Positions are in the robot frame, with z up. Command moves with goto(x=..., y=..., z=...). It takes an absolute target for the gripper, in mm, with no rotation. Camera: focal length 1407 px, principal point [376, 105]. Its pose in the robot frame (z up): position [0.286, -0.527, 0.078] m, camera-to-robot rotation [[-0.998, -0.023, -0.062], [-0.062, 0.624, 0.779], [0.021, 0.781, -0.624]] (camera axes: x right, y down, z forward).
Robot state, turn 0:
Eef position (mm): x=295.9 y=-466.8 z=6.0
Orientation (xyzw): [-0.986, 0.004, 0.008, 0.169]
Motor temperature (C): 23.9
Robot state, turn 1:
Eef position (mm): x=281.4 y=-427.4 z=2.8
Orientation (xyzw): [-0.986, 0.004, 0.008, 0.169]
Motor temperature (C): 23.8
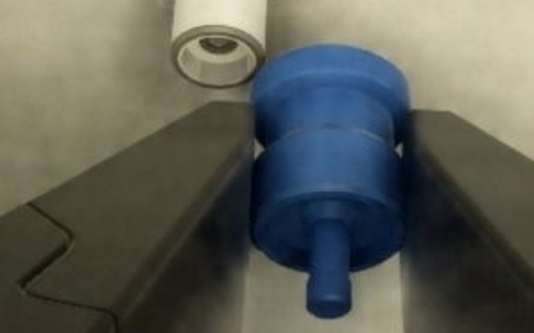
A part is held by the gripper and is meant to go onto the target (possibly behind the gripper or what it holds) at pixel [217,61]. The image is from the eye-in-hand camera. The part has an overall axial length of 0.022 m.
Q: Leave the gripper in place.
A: goto(x=281.4, y=-427.4, z=2.8)
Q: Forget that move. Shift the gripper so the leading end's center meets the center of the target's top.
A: goto(x=291.4, y=-429.9, z=1.4)
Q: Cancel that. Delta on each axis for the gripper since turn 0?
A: x=-14.5 y=39.4 z=-3.2
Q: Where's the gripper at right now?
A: x=281.4 y=-427.4 z=2.8
